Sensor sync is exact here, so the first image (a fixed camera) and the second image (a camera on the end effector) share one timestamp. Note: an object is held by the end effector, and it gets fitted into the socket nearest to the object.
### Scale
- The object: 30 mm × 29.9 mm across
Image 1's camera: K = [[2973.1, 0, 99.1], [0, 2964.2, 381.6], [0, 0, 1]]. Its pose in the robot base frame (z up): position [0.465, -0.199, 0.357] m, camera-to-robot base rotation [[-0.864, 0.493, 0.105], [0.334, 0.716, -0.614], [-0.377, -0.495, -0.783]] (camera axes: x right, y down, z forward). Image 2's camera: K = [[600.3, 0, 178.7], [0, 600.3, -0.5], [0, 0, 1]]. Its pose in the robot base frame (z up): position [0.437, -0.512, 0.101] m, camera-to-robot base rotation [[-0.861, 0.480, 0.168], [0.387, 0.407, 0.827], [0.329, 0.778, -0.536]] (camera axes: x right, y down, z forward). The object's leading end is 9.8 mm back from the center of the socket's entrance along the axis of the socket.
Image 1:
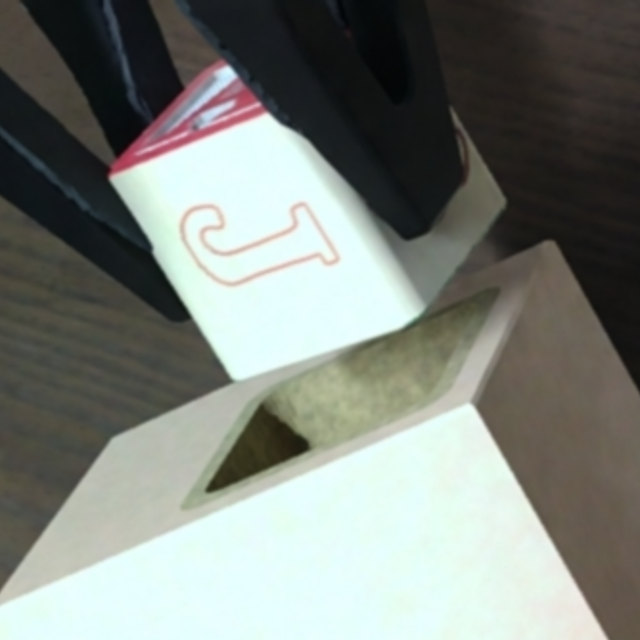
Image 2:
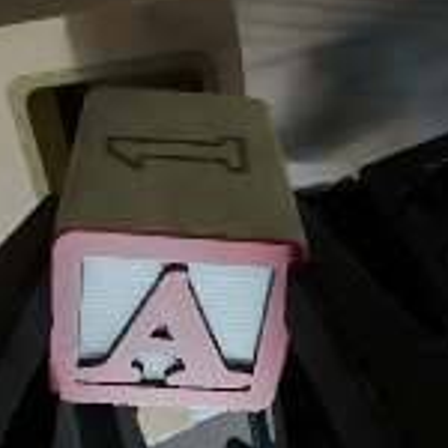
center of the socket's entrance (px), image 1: [343, 396]
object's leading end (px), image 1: [370, 292]
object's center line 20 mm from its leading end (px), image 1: [287, 155]
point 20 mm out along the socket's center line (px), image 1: [262, 258]
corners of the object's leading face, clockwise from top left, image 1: [327, 263], [515, 196], [419, 324], [225, 388]
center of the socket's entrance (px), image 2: [127, 154]
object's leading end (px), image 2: [171, 166]
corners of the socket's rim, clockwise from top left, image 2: [20, 90], [199, 63], [225, 213], [62, 236]
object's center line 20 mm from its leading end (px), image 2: [171, 261]
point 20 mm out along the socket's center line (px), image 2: [116, 228]
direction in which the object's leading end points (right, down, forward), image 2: [-0.01, -0.40, 0.92]
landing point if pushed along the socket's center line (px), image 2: [171, 134]
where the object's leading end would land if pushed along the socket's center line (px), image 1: [409, 360]
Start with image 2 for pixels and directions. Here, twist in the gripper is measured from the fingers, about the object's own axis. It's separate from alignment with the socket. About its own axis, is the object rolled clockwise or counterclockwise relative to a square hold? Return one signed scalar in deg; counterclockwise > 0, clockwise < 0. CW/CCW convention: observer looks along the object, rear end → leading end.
-6
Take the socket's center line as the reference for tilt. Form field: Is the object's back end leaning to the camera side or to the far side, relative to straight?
The back end leans 4° to the far side.
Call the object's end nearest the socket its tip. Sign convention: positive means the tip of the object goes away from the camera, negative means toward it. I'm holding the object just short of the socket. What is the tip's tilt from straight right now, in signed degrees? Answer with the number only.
-4
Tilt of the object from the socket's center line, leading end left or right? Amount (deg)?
1° left
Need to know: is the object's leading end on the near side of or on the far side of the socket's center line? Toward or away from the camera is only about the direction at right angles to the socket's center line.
near side
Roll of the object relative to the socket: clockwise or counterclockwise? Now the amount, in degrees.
15° clockwise
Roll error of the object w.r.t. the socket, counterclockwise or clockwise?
clockwise
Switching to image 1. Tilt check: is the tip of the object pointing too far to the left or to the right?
right
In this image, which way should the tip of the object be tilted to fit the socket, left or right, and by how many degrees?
Left, 2 degrees
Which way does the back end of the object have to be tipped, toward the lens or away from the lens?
Away from the lens
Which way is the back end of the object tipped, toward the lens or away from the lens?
Toward the lens
